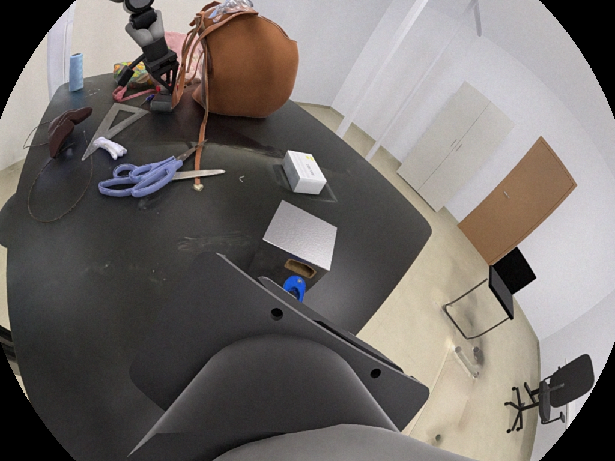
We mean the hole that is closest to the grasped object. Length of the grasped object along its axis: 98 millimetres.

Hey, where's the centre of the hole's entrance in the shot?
(300, 268)
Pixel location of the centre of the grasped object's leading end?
(297, 277)
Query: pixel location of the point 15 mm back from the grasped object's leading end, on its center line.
(292, 292)
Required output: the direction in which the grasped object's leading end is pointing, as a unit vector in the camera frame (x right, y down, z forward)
[0.23, -0.72, 0.66]
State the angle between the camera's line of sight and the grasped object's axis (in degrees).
61°
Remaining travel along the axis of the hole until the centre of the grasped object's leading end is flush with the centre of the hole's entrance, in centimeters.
1.1 cm
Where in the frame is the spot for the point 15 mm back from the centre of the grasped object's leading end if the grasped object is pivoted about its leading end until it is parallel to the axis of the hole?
(293, 292)
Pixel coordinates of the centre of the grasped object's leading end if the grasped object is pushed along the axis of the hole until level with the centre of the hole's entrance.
(300, 268)
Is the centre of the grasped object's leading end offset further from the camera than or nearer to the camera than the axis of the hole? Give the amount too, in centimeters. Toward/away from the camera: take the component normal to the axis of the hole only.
0.0 cm
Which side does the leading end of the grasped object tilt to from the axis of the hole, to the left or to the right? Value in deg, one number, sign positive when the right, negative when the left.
+1
